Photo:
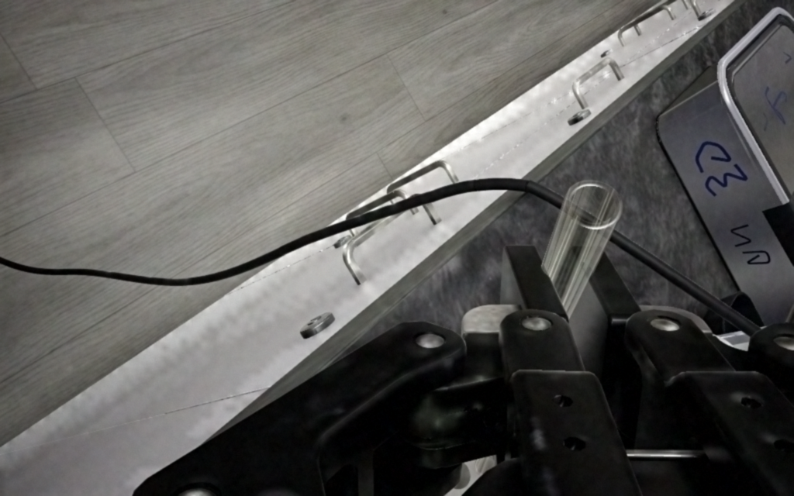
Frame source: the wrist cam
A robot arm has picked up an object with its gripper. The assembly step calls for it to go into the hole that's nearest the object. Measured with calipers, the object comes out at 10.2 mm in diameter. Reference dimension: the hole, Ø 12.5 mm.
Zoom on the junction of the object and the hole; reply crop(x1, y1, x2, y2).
crop(430, 356, 570, 496)
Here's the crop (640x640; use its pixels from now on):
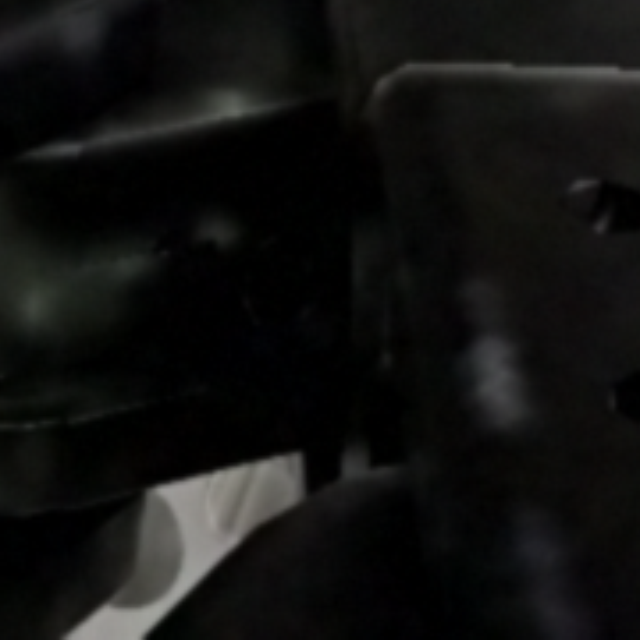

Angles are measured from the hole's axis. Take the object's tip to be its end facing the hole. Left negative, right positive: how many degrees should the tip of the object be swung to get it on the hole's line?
-18°

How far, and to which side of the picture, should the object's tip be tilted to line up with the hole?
18° to the left

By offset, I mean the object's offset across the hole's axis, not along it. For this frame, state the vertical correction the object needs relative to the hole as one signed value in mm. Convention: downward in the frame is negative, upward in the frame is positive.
-4 mm

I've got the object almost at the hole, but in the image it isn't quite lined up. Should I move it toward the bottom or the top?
bottom

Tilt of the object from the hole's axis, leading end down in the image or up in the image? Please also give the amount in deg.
up, 6°

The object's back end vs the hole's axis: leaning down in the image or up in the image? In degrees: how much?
down, 6°

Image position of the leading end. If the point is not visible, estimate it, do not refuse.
(259, 504)

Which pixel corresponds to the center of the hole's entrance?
(119, 540)

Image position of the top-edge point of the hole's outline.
(116, 472)

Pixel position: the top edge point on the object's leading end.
(256, 448)

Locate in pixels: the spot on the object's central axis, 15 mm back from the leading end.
(275, 467)

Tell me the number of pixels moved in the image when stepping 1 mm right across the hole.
10.4

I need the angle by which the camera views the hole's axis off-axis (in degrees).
28°

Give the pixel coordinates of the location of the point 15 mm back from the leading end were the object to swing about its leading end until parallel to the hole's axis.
(326, 451)

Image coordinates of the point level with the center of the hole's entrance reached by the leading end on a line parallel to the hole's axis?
(248, 513)
